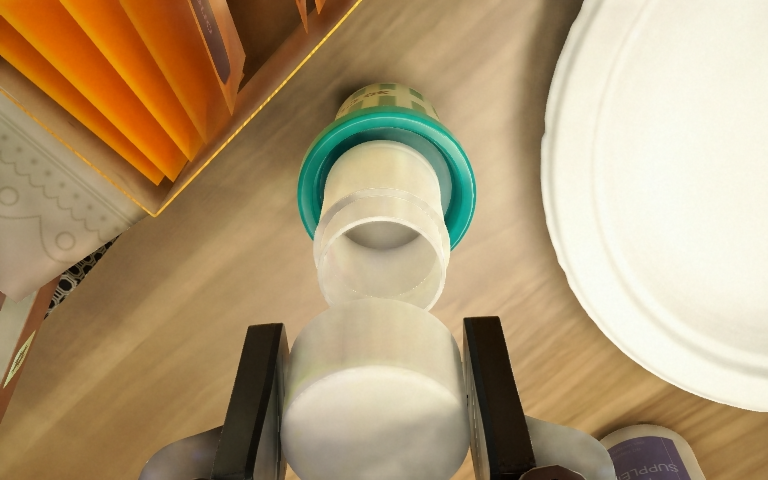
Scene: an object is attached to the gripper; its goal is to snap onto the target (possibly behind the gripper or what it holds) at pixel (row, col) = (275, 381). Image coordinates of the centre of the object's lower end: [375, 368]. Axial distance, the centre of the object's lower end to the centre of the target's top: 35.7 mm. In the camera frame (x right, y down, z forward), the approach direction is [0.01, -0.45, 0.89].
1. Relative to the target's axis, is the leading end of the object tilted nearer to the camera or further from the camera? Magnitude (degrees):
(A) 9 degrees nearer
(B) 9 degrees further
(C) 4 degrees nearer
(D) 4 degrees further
C
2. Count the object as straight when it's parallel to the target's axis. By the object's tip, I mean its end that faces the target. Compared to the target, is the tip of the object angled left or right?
Left.
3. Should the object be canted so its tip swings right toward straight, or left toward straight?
Right
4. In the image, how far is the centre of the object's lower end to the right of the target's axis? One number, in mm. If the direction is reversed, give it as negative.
-0.5
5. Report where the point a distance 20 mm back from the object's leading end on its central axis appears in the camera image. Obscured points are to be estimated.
[375, 445]
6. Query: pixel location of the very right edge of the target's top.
[446, 277]
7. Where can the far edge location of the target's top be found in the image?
[378, 330]
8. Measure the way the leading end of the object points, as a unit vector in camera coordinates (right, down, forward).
[-0.01, -0.51, 0.86]
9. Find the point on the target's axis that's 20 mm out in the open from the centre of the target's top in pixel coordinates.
[379, 322]
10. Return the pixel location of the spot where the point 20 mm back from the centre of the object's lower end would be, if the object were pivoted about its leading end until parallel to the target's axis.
[372, 439]
